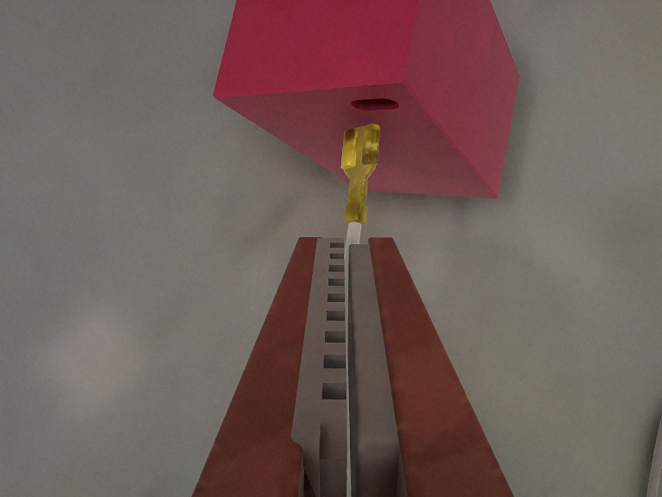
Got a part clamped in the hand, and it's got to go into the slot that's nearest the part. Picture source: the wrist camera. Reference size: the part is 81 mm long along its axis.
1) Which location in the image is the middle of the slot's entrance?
(374, 104)
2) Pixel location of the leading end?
(361, 126)
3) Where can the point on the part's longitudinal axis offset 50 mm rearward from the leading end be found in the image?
(352, 418)
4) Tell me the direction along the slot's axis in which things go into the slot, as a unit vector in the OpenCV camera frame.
[0.21, -0.97, 0.10]
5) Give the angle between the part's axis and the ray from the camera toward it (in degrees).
61 deg
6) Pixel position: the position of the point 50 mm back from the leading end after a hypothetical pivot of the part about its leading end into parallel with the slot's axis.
(302, 404)
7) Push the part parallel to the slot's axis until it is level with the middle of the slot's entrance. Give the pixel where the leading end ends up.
(363, 118)
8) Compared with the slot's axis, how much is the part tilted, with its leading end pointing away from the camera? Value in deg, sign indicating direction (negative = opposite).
8
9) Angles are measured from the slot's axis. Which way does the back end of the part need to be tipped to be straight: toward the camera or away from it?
The back end needs to be tipped away from the camera.
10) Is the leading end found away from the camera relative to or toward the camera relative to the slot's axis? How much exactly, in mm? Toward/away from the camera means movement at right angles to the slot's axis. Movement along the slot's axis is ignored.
away, 7 mm
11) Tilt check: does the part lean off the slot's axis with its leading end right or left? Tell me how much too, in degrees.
left, 9 deg
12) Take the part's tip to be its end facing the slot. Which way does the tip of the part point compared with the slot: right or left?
Left
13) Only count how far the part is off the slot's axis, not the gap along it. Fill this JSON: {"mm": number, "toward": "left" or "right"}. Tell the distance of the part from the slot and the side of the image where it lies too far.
{"mm": 1, "toward": "left"}
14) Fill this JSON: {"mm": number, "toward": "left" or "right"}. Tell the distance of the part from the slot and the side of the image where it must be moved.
{"mm": 1, "toward": "right"}
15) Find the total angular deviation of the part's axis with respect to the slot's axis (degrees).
13 deg
